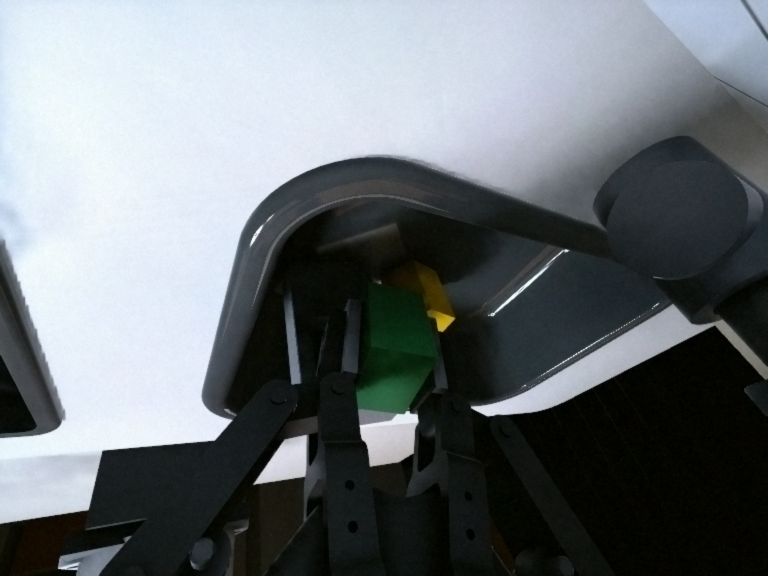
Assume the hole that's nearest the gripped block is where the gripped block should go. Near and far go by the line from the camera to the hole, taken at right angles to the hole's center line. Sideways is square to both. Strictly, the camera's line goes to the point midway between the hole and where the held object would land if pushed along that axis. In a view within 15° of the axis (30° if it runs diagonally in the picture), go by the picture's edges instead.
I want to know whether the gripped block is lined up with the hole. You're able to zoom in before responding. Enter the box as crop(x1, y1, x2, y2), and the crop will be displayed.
crop(260, 290, 540, 570)
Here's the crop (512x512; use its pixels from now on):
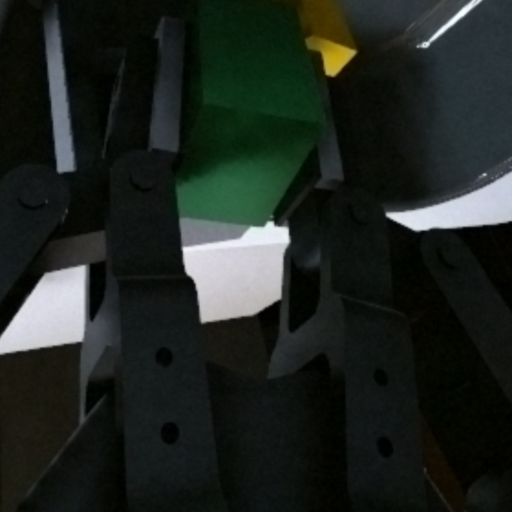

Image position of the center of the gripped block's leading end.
[206, 153]

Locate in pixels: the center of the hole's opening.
[151, 110]

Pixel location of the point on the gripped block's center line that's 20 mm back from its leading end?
[231, 99]

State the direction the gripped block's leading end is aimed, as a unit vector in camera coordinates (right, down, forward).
[-0.32, 0.77, 0.56]

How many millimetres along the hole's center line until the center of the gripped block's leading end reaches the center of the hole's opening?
8.1 mm

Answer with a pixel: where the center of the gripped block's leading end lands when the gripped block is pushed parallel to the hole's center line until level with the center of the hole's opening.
[196, 167]

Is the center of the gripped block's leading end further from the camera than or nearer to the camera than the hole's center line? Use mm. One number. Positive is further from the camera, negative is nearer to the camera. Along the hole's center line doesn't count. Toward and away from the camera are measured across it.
-8.0

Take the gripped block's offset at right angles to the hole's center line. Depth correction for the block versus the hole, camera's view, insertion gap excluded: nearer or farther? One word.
farther

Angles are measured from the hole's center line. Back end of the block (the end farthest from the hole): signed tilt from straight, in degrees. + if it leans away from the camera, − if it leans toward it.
11°

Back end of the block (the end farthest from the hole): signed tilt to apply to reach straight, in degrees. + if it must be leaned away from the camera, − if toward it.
-11°

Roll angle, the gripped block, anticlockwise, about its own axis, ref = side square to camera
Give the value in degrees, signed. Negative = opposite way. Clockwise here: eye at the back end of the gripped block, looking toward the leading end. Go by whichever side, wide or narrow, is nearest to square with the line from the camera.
23

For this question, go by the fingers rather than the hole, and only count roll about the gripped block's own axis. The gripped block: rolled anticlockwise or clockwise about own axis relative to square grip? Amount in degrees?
Anticlockwise, 1 deg

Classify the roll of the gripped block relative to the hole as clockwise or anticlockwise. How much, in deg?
Clockwise, 14 deg

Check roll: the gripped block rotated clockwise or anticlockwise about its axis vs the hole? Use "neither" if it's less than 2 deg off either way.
Clockwise
